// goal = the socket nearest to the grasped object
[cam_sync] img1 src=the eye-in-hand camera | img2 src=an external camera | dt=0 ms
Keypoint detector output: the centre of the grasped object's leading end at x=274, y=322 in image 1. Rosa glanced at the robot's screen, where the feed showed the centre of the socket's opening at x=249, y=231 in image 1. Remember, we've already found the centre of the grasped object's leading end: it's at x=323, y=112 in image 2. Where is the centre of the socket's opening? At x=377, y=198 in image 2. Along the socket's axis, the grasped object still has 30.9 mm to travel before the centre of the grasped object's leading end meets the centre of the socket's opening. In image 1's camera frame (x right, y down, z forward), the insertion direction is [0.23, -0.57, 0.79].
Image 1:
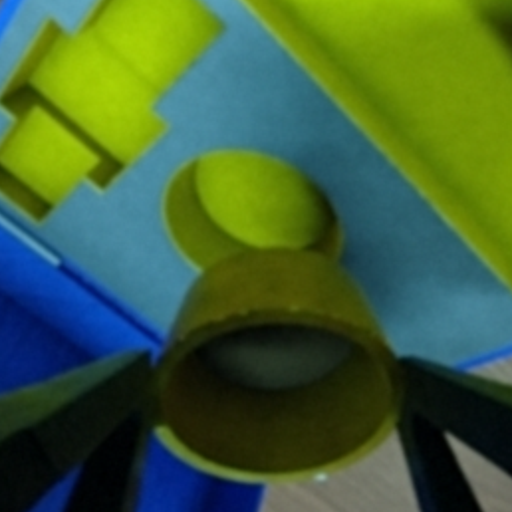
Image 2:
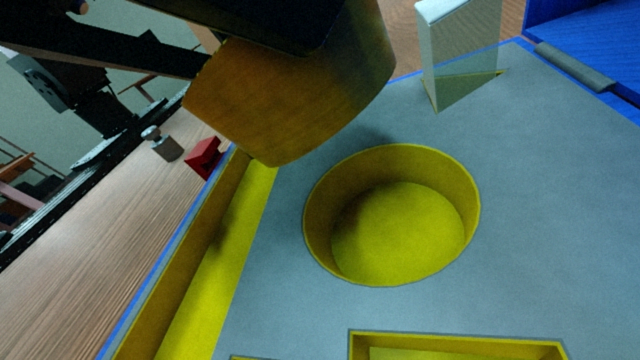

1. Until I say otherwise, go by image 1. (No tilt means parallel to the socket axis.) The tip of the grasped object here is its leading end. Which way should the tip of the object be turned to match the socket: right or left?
Right
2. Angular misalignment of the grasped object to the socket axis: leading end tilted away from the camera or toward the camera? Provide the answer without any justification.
away
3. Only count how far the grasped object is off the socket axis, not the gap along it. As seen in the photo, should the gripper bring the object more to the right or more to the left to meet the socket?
It should bring it more to the left.
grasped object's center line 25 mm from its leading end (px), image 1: x=277, y=402
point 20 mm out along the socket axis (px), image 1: x=230, y=276
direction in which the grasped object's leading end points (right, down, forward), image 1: [-0.04, -0.50, 0.86]
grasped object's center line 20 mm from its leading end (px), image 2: x=280, y=55
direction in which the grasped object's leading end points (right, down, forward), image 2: [0.61, 0.67, 0.43]
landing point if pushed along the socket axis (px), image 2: x=353, y=176
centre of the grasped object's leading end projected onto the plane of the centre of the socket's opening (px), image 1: x=298, y=245
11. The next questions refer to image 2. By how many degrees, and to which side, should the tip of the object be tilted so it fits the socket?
13° to the left
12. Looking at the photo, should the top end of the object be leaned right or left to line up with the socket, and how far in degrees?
Right, 13°
